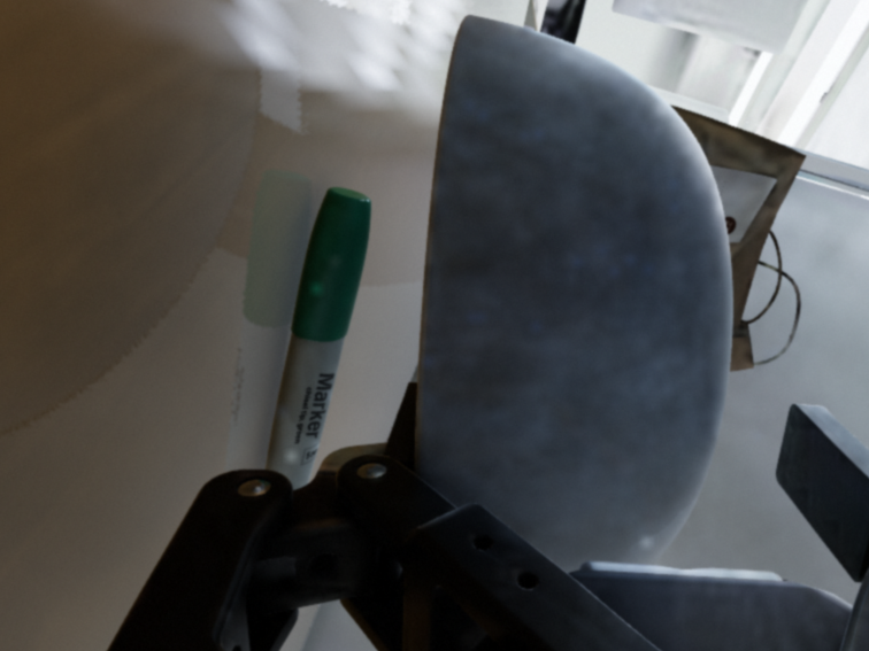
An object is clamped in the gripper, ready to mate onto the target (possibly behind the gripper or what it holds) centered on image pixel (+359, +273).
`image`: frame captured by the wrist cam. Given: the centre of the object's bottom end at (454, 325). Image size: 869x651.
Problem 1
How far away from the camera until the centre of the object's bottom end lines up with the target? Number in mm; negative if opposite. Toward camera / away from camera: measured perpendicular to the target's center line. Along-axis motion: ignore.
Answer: 28.5
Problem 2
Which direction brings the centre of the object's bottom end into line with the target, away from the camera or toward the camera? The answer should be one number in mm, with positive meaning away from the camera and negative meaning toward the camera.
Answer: 28.5
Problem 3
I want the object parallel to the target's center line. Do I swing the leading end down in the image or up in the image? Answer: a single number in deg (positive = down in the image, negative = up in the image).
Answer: -13
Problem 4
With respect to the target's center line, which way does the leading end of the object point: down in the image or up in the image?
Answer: Down
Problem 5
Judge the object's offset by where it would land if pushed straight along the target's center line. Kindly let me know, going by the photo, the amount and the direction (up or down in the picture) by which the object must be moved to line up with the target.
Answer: Up, 7.7 mm
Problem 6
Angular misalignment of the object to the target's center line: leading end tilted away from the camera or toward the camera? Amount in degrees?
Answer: 0°
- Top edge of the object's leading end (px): (474, 47)
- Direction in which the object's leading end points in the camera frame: [-1.00, -0.07, 0.00]
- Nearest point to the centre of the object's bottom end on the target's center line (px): (466, 305)
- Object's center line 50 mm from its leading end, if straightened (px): (608, 372)
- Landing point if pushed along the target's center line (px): (331, 288)
